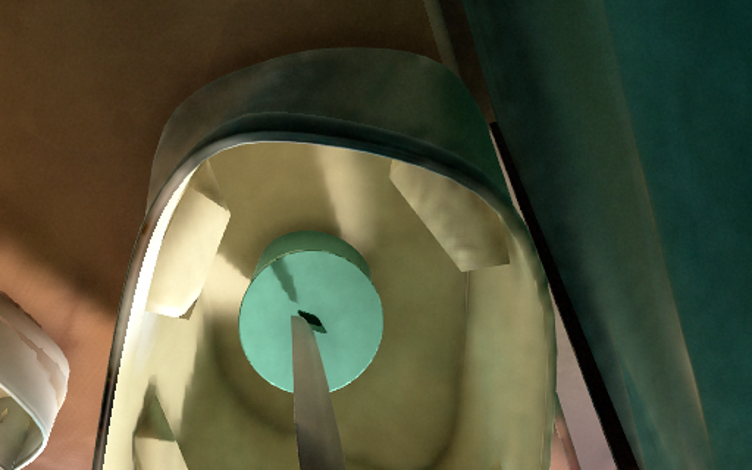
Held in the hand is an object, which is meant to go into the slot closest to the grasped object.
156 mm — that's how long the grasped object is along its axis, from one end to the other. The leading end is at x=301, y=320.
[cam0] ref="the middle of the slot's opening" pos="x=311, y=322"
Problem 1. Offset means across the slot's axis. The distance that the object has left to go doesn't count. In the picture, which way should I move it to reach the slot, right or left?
right
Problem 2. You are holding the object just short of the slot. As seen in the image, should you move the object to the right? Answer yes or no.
Yes
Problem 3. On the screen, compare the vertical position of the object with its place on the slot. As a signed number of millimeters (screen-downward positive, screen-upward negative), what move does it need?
+1 mm
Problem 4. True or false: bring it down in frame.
True
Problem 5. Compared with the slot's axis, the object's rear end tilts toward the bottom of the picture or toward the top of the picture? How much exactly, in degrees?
8° down
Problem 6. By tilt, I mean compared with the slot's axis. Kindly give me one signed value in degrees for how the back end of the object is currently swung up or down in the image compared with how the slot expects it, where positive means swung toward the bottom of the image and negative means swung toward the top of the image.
+8°
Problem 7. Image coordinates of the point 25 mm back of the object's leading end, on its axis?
x=304, y=342
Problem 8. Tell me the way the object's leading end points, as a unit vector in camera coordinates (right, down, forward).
[-0.13, -0.13, 0.98]
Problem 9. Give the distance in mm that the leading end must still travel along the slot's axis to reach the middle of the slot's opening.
Can't tell exactly when looking along the axis: about 0 to 16 mm. A look from the side would help.
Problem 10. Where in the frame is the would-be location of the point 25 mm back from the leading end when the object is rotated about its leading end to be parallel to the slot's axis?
x=305, y=329
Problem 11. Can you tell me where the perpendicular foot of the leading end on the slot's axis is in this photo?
x=312, y=323
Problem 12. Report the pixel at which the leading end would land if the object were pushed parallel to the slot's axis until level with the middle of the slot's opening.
x=301, y=318
